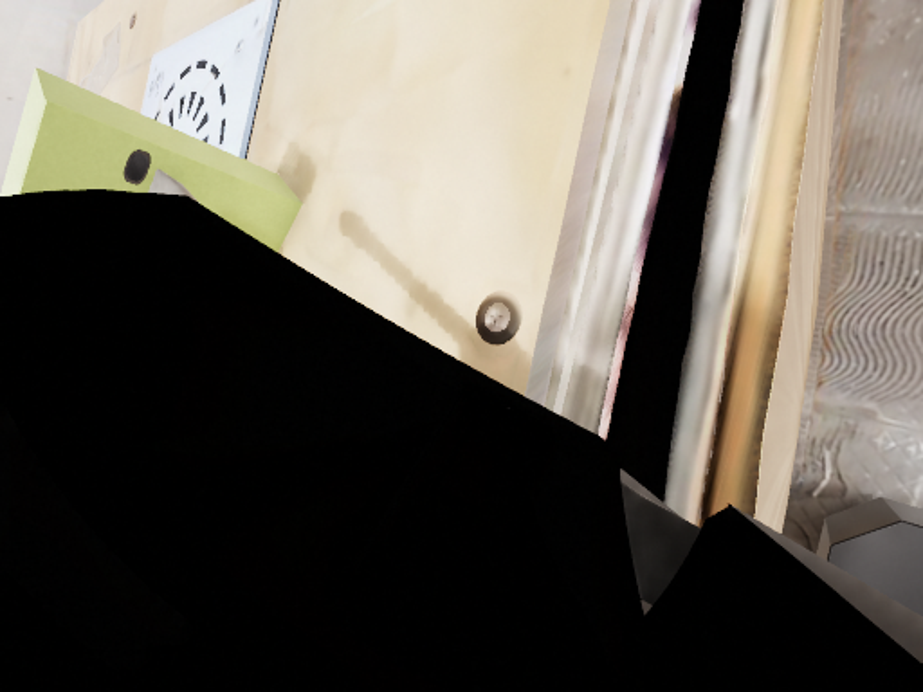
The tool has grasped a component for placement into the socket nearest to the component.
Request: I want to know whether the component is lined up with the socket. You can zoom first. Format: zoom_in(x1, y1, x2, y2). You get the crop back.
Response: zoom_in(40, 60, 230, 250)
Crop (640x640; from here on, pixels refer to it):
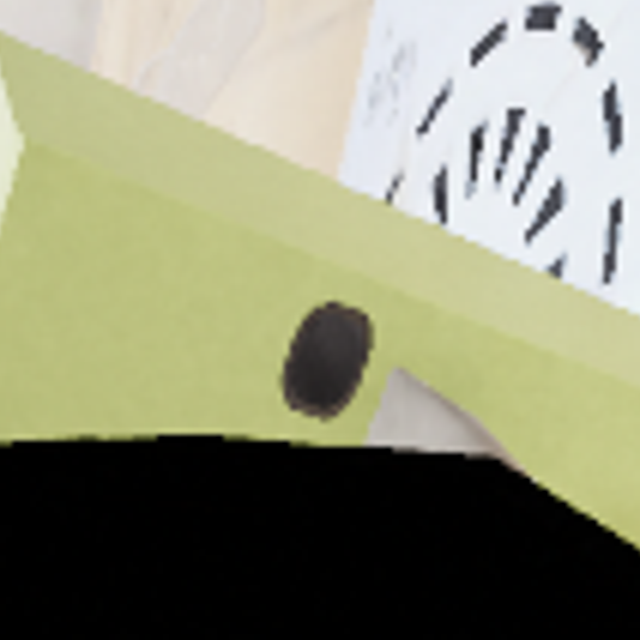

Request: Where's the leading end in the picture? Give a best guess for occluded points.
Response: (384, 407)

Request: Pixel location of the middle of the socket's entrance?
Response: (327, 361)

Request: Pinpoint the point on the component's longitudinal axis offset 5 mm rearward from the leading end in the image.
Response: (416, 434)

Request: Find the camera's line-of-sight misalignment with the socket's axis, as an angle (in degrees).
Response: 24°

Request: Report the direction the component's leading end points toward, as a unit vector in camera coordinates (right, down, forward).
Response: [-0.75, -0.56, 0.35]

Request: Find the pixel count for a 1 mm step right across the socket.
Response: 12.3

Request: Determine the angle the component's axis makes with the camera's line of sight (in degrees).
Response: 33°

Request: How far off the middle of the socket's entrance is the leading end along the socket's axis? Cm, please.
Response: 2.4 cm

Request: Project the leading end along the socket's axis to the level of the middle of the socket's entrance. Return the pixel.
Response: (322, 287)

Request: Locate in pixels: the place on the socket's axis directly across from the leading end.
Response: (387, 485)

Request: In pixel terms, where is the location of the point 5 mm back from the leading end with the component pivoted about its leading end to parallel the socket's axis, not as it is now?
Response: (398, 435)

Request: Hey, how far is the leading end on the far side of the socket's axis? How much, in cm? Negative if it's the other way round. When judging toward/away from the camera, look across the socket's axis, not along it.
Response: -0.6

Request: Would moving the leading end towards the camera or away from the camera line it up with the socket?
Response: away

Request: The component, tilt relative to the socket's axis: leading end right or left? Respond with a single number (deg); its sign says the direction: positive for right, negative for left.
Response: -14

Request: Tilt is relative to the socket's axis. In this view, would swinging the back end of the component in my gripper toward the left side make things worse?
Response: No

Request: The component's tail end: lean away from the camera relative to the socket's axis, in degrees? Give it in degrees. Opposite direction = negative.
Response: +5
